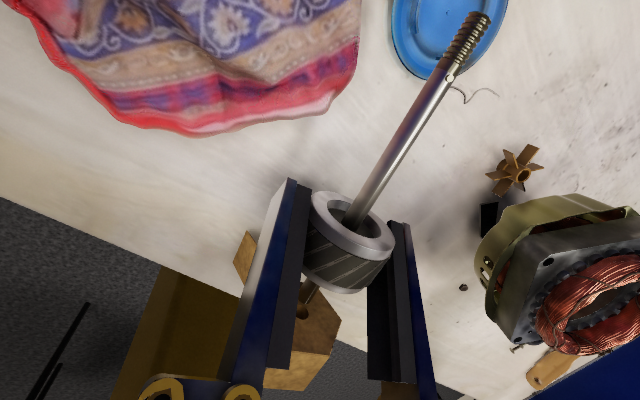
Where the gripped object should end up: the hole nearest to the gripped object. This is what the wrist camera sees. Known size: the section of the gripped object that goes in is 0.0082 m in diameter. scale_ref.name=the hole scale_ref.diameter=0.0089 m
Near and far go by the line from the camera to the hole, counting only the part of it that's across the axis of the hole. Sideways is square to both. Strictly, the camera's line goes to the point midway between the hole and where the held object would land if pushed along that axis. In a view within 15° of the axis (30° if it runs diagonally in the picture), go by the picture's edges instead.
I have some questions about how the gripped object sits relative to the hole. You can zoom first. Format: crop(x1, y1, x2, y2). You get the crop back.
crop(270, 260, 370, 360)
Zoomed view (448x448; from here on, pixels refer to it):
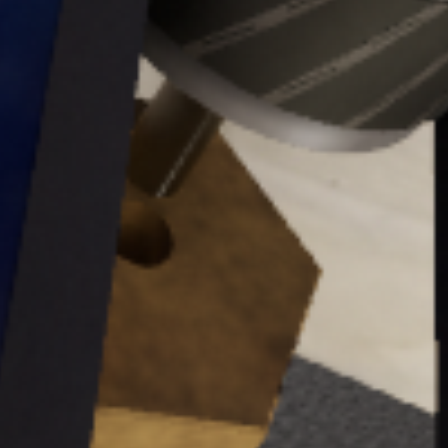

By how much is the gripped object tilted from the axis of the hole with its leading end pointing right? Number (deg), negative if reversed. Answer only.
-0.2

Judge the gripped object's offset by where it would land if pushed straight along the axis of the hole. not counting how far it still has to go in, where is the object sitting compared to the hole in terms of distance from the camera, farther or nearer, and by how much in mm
farther, 6 mm

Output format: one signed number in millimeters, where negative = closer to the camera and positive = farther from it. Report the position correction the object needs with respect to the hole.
-6

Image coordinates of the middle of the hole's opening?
[137, 232]

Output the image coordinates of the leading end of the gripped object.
[149, 171]

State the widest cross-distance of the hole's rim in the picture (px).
80 px

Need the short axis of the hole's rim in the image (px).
58 px

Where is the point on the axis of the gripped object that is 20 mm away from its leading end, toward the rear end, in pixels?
[224, 51]

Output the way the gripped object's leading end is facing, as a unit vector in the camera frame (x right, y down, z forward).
[-0.45, 0.81, 0.38]

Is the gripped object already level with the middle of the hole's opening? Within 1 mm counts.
no

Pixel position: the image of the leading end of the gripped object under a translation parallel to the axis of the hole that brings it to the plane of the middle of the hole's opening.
[138, 188]

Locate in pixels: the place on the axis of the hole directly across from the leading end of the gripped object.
[148, 215]

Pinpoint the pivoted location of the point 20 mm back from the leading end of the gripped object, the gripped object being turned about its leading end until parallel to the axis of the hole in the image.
[224, 51]

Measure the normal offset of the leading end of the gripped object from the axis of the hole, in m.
0.006 m
